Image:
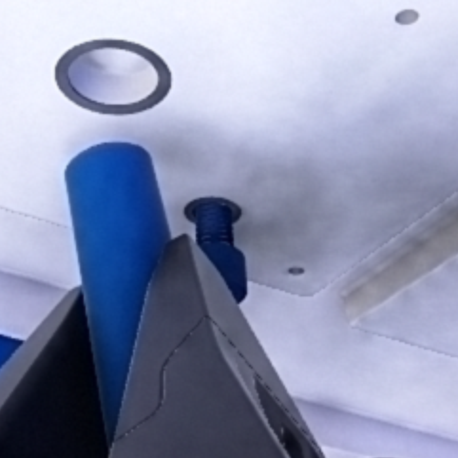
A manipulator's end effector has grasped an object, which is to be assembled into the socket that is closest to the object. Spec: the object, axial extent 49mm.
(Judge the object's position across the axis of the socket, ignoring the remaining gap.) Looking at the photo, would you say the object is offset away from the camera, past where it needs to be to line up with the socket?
Yes

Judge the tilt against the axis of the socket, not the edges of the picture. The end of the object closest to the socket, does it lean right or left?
It leans left.

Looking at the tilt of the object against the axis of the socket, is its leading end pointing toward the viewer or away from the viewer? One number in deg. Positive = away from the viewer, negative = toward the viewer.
+1

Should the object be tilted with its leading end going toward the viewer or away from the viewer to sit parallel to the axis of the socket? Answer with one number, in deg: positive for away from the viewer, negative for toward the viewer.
-1
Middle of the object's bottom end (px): [107, 167]
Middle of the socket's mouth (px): [112, 78]
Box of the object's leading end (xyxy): [64, 139, 151, 192]
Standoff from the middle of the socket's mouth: 14.6 mm
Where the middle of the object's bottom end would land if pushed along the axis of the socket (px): [113, 102]
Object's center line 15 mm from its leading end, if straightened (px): [101, 243]
